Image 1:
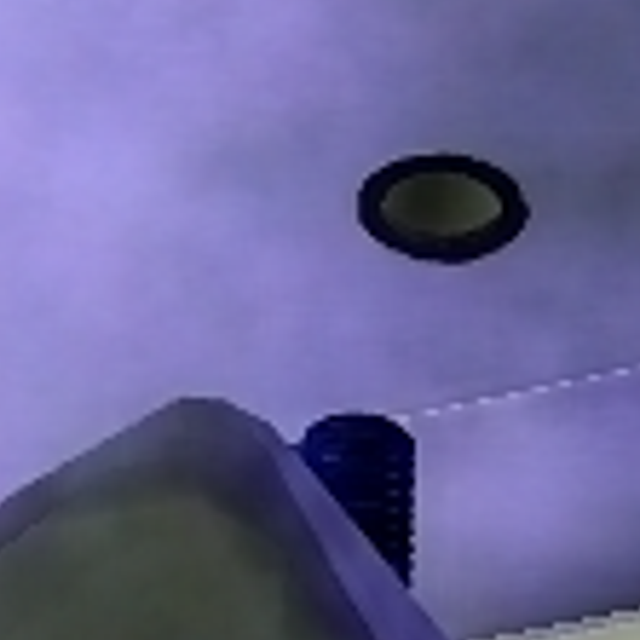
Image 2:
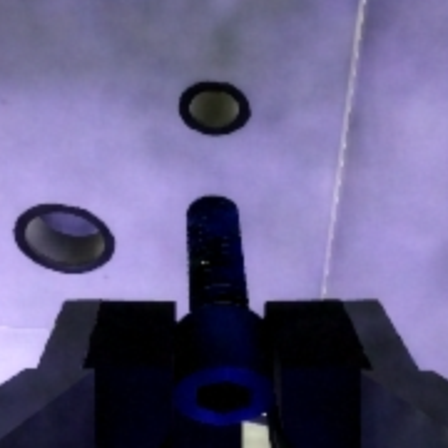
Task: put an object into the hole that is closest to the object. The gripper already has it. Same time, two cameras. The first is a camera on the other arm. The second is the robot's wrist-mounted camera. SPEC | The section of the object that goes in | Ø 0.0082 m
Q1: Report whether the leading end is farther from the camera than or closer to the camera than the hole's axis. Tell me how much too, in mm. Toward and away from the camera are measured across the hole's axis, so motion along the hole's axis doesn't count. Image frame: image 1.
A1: Farther, 2.4 mm

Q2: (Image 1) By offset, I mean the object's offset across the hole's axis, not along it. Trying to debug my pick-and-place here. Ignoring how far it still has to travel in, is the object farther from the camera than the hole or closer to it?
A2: Farther
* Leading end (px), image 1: (359, 440)
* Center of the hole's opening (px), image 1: (441, 208)
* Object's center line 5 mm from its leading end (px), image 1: (356, 505)
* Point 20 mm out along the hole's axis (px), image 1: (424, 446)
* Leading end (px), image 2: (212, 210)
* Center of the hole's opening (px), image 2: (214, 109)
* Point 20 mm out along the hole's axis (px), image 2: (210, 196)
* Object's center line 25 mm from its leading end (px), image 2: (221, 371)
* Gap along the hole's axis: 18.1 mm
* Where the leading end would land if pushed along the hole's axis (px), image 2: (215, 131)
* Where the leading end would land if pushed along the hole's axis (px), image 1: (377, 225)
